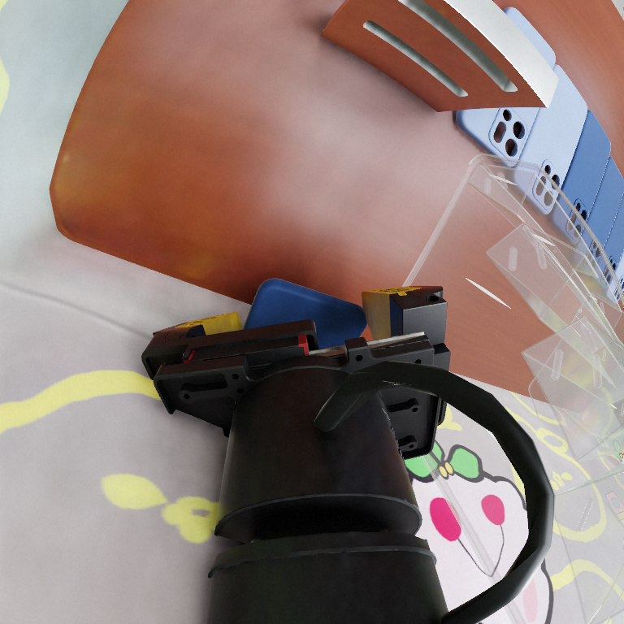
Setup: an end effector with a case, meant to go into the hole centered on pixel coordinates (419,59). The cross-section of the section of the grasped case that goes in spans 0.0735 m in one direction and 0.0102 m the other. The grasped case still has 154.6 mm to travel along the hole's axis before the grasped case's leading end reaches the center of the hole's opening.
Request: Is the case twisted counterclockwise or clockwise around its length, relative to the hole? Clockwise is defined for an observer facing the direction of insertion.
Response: Counterclockwise

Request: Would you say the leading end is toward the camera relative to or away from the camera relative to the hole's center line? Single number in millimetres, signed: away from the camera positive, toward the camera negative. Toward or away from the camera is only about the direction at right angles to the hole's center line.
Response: 6.2

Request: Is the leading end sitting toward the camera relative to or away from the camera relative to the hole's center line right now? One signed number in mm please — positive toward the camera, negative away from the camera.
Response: -6.2

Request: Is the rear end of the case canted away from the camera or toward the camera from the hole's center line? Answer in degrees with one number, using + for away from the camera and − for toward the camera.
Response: 10.1

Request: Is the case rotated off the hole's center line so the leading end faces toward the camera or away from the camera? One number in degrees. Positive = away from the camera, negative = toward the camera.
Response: -10.1
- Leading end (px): x=321, y=294
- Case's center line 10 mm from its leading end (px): x=314, y=307
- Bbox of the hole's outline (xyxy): [361, 19, 469, 97]
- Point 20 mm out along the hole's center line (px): x=405, y=83
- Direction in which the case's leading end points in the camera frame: [0.40, -0.77, -0.49]
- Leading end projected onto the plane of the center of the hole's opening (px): x=438, y=74
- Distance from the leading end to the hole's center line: 15.2 mm
